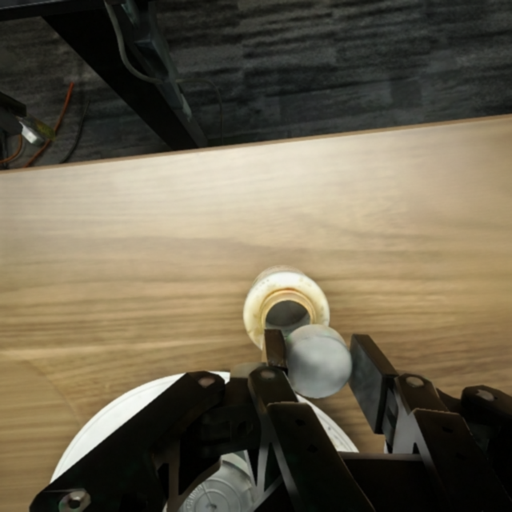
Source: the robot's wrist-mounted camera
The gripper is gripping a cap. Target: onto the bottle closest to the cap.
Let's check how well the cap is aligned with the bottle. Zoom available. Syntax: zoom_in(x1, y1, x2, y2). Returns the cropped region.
zoom_in(220, 230, 420, 430)
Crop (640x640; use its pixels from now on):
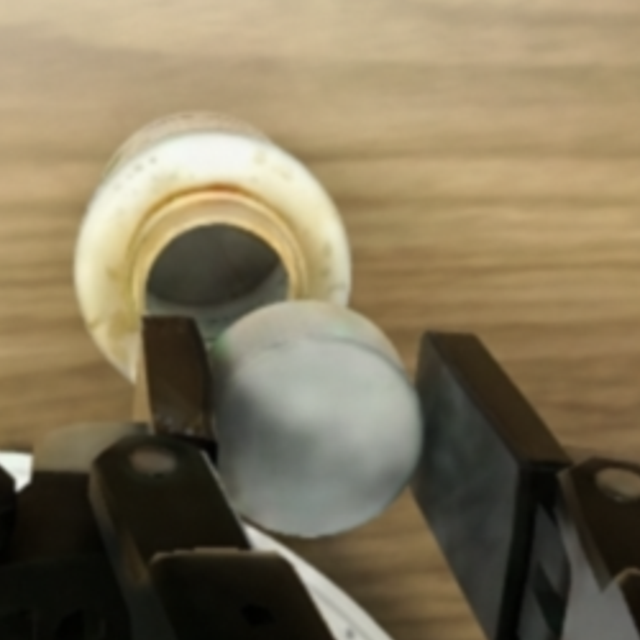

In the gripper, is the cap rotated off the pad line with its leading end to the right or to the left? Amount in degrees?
left, 1°

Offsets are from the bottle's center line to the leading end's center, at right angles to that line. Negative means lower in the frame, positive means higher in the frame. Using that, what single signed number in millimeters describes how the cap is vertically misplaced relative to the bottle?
-12 mm

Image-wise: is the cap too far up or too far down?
Too far down

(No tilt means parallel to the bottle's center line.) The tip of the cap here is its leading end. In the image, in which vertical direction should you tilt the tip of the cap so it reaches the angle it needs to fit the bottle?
Down

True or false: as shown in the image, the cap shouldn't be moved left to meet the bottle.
False

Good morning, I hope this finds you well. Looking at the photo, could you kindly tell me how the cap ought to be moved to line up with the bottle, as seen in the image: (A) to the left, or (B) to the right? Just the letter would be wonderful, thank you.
A

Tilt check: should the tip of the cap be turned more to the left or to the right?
right

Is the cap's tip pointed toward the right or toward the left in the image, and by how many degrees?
Toward the left, 5°
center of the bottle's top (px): [218, 297]
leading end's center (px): [298, 399]
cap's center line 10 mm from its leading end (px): [313, 435]
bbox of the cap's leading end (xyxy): [191, 297, 405, 497]
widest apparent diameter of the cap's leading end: 216 px
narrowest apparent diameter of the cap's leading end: 196 px
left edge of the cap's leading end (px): [191, 401]
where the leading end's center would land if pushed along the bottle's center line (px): [292, 384]
